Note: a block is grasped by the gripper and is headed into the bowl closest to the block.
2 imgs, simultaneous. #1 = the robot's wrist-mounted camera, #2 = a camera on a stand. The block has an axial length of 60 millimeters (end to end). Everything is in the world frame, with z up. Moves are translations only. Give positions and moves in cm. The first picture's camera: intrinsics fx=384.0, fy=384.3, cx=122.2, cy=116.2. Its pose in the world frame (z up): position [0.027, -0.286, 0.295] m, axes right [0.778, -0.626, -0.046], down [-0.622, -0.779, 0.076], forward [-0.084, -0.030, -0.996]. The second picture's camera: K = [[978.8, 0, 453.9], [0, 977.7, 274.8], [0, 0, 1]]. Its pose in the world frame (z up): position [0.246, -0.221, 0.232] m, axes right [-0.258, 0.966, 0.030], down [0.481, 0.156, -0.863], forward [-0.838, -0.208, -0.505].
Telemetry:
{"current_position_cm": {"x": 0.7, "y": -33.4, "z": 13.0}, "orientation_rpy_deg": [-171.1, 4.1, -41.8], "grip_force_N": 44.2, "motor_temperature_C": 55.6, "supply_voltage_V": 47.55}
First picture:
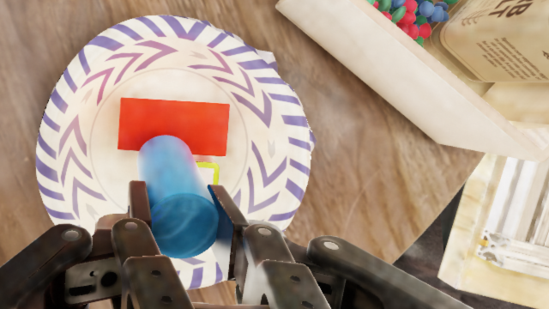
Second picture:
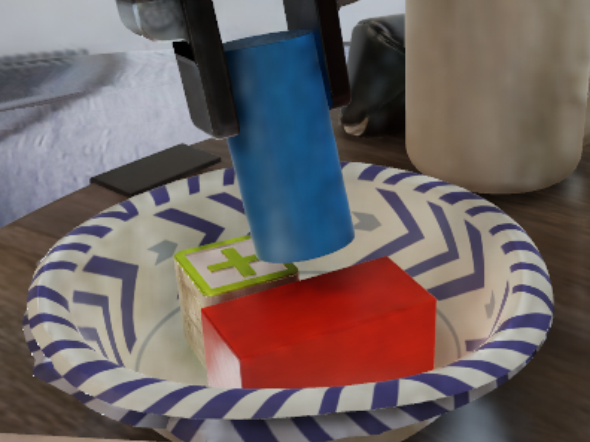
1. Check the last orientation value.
[-171.1, 4.1, -41.8]
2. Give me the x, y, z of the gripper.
{"x": 0.7, "y": -33.4, "z": 13.0}
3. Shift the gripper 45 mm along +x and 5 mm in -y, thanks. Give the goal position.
{"x": 5.2, "y": -33.9, "z": 13.0}
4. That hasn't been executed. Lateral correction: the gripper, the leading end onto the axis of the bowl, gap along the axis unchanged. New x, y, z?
{"x": 0.9, "y": -33.5, "z": 13.0}
